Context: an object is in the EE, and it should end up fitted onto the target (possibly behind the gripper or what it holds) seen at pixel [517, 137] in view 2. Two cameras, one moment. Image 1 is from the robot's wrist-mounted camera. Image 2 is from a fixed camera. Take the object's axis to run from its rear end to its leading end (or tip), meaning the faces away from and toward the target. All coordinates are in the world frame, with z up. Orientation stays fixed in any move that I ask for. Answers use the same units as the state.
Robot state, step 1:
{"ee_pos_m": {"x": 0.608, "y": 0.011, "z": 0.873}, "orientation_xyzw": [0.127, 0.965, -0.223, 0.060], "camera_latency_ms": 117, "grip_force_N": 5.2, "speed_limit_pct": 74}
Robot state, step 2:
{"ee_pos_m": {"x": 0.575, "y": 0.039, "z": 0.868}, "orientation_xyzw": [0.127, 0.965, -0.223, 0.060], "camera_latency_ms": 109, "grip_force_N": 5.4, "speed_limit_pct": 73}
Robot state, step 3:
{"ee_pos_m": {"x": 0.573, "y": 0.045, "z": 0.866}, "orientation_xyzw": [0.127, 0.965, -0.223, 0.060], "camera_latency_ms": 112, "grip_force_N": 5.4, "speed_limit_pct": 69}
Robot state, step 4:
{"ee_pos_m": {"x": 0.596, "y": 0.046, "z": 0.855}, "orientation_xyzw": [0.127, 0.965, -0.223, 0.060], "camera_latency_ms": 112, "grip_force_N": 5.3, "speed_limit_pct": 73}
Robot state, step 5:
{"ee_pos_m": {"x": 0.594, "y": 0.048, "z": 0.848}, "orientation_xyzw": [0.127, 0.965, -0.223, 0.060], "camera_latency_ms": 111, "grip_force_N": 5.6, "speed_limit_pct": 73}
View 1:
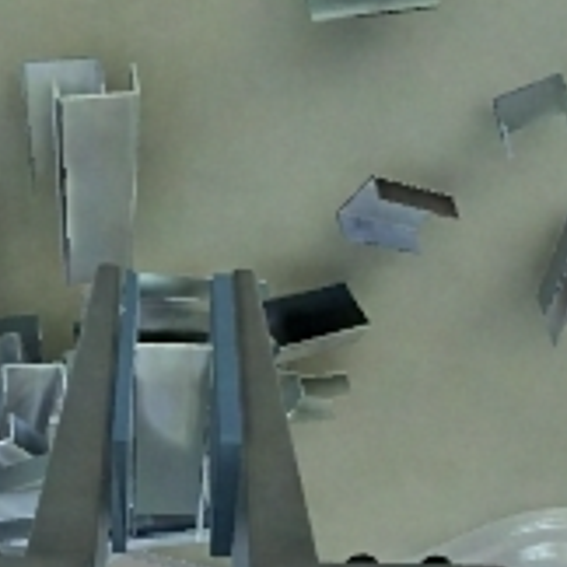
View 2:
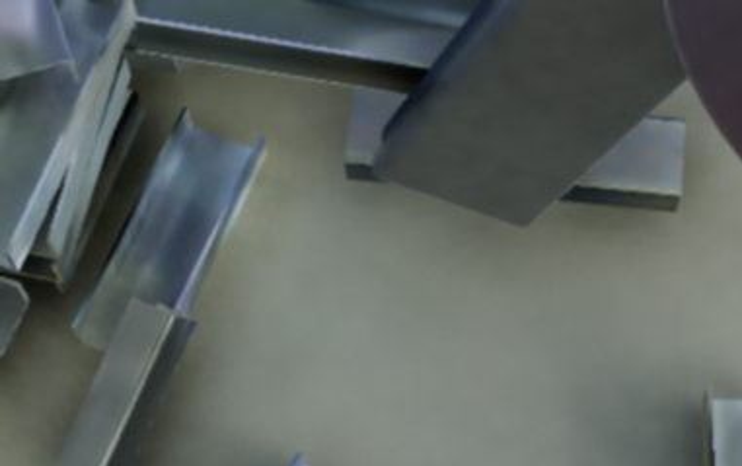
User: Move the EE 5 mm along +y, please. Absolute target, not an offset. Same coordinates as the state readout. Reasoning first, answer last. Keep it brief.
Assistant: Now at {"x": 0.594, "y": 0.048, "z": 0.848}
Move by {"x": 0.000, "y": 0.005, "z": 0.000}
x: 0.594 + 0.000 = 0.594
y: 0.048 + 0.005 = 0.053
z: 0.848 + 0.000 = 0.848
=> {"x": 0.594, "y": 0.053, "z": 0.848}
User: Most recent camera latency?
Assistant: 111 ms
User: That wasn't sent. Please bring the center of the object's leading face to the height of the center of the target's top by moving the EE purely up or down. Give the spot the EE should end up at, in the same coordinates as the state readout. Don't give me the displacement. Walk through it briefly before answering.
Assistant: Now at {"x": 0.594, "y": 0.048, "z": 0.848}
Move by {"x": 0.000, "y": 0.000, "z": -0.034}
x: 0.594 + 0.000 = 0.594
y: 0.048 + 0.000 = 0.048
z: 0.848 - 0.034 = 0.814
=> {"x": 0.594, "y": 0.048, "z": 0.814}
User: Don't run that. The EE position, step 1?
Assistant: {"x": 0.608, "y": 0.011, "z": 0.873}
